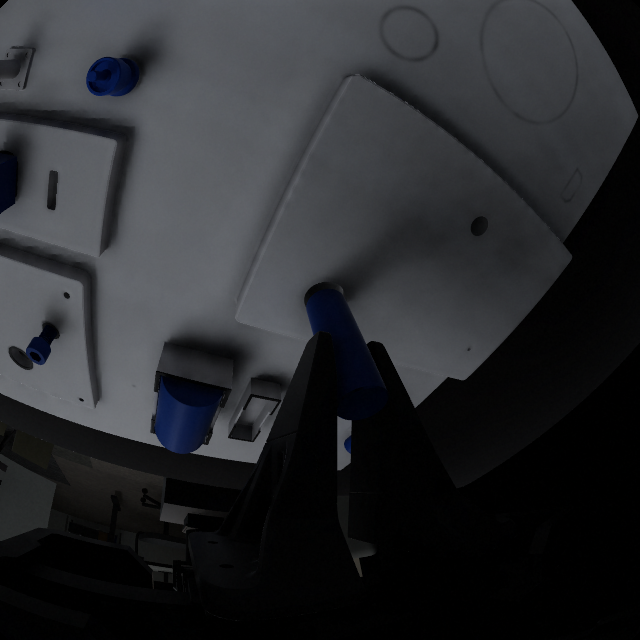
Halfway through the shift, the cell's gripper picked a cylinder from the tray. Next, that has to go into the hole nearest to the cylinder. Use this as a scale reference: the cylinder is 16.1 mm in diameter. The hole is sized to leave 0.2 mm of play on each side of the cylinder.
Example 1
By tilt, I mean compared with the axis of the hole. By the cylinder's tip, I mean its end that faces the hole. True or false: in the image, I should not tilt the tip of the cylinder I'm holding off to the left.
True
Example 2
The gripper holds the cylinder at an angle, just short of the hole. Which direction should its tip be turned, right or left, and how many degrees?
Right, 4 degrees
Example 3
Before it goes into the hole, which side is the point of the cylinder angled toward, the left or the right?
It's angled toward the left.
